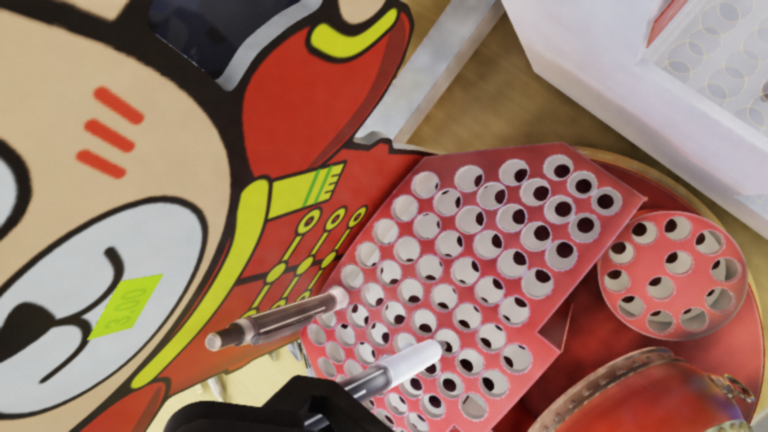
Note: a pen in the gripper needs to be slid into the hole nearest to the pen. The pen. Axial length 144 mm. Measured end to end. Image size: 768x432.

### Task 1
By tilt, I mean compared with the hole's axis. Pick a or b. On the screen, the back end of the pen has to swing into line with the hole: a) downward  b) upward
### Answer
a

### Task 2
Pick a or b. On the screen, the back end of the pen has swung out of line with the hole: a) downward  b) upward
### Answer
b

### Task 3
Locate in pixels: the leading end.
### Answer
(443, 344)

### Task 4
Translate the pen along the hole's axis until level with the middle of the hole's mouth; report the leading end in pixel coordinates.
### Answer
(446, 341)

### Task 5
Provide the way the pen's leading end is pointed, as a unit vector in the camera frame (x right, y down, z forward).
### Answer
[0.52, 0.01, 0.85]

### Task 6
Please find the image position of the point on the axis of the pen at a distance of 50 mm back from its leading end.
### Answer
(390, 372)

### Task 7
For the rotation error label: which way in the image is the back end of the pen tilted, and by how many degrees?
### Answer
Left, 9°

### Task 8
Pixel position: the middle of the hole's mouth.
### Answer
(446, 341)

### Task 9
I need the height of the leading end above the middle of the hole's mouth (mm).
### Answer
4 mm
